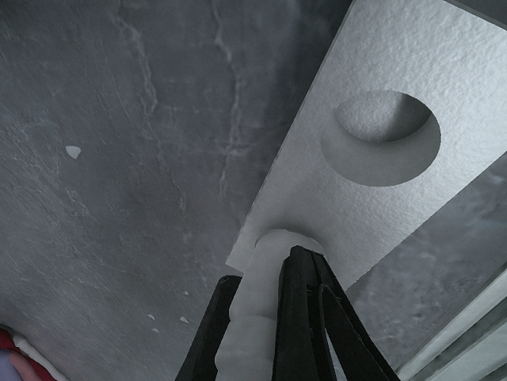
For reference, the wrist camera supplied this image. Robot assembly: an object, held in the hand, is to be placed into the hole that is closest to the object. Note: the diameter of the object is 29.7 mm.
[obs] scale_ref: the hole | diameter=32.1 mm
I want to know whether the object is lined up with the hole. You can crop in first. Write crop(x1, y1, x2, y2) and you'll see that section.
crop(160, 101, 440, 381)
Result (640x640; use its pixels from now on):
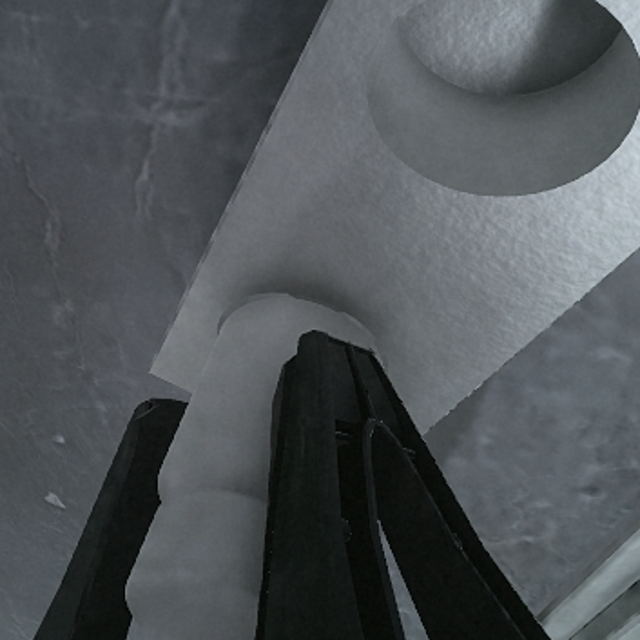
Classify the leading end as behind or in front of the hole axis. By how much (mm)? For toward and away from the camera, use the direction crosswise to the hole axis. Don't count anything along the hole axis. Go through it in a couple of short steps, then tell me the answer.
Leading end at (300, 354), hole at (299, 354)
Gap along the axis ≈ 2.0 mm
Pushed straight in, it lands at (303, 345)
Its miss has a component of 9.7 px toward the viewer
Scale that way ≈ 3.32 px/mm
Offset = 9.7 / 3.32 = 2.9 mm
Answer: in front, 2.9 mm
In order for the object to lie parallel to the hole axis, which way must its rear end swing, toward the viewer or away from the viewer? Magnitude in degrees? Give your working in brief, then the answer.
If it were straight, the object would be seen about 53° from end-on
It's seen about 47° from end-on
Its rear end leans 53 - 47 = 6° toward the viewer, so its leading end points away from the viewer
Answer: away, 6°
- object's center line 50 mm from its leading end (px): (218, 625)
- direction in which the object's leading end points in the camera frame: [0.30, -0.56, 0.77]
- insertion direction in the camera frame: [0.32, -0.64, 0.70]
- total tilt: 6°
